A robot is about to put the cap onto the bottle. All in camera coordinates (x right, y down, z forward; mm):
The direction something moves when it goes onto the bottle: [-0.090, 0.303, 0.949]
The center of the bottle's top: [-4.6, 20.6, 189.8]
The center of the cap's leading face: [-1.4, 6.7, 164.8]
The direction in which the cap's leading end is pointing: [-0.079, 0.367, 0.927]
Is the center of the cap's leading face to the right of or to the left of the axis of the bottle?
right
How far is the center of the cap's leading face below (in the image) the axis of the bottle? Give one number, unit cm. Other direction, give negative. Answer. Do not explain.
-0.56
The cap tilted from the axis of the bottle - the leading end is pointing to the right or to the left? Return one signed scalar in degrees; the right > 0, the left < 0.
1
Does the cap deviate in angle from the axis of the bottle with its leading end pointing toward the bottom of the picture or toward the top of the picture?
down
